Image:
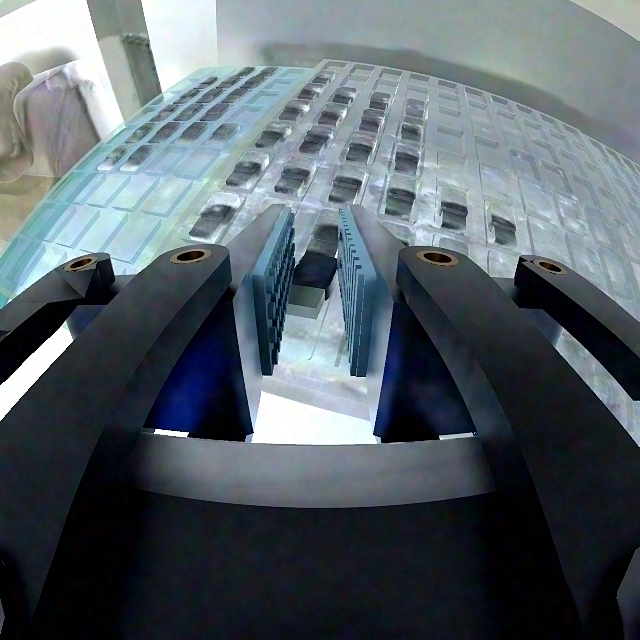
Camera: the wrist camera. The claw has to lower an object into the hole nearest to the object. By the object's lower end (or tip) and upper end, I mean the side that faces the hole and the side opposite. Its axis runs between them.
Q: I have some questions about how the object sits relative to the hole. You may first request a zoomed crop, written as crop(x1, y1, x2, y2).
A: crop(210, 230, 400, 420)
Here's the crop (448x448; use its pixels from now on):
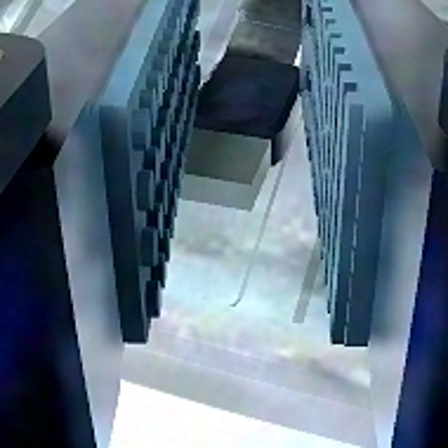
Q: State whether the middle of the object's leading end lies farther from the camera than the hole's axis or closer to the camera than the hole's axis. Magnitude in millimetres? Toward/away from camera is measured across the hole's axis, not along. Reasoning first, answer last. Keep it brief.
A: Lower end at [238, 148], hole at [210, 189]
Gap along the axis ≈ 7.7 mm
Pushed straight in, it lands at [239, 176]
Its miss has a component of 11.8 px farther from the camera
Scale that way ≈ 5.59 px/mm
Offset = 11.8 / 5.59 = 2.1 mm
=> 2.1 mm farther
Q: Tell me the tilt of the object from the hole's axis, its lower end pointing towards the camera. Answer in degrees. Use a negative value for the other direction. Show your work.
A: If it were straight, the object would be seen about 34° from end-on
It's seen about 53° from end-on
Its upper end leans 53 - 34 = 19° farther from the camera, so its lower end points closer to the camera
=> 19
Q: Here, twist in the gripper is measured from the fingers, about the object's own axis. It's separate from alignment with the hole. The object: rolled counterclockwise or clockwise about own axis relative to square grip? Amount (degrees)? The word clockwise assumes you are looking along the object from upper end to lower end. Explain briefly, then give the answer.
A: Across its lower end, its midline runs from [191, 140] to [286, 156]
Square in the fingers, that would run from [188, 148] to [287, 148]
So it's rolled about 15° clockwise
=> 15° clockwise
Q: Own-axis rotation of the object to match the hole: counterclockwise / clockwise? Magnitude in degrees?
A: 1° clockwise
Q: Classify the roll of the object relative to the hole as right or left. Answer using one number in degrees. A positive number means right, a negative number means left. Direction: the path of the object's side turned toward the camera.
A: 1
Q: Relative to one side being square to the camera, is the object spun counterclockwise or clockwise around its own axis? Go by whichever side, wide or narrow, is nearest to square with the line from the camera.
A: Clockwise
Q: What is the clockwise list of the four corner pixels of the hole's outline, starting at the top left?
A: [186, 89], [300, 116], [239, 307], [110, 271]
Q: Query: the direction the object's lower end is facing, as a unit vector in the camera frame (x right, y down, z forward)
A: [0.00, 0.75, 0.66]
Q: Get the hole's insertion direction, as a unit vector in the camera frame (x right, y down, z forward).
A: [-0.01, 0.49, 0.87]
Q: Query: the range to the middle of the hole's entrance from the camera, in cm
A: 11.9 cm
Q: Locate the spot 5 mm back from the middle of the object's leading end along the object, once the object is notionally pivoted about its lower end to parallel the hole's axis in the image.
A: [237, 128]
